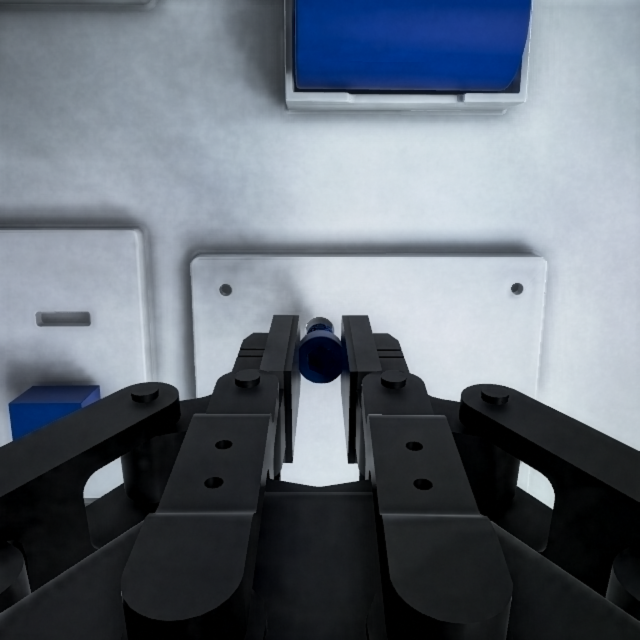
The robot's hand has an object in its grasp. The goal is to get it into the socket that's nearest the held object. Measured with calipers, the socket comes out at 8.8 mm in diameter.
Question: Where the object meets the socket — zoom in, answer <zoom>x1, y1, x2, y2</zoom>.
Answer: <zoom>260, 290, 360, 390</zoom>
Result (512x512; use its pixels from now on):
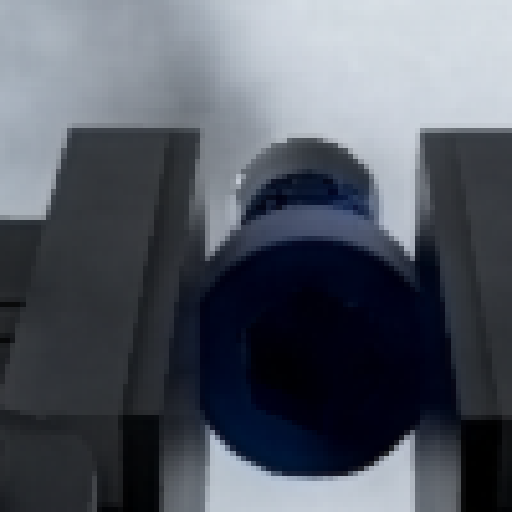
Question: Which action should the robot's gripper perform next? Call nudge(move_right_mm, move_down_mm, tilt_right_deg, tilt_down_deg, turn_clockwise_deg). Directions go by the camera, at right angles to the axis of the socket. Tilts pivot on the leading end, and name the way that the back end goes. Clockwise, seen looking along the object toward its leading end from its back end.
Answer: nudge(0.1, 0.4, 1, 2, 0)
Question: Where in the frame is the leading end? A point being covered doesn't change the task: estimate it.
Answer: [306, 238]
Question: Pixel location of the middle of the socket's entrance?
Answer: [305, 210]
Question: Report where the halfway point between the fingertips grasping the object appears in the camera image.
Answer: [312, 360]
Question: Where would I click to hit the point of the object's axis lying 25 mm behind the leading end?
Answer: [311, 344]
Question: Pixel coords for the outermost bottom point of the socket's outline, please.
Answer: [305, 281]
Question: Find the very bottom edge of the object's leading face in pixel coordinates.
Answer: [306, 305]
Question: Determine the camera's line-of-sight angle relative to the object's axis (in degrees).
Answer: 12°
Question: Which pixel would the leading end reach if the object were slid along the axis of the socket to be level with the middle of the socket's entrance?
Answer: [303, 204]
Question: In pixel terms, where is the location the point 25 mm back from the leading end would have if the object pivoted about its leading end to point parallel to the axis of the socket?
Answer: [317, 357]
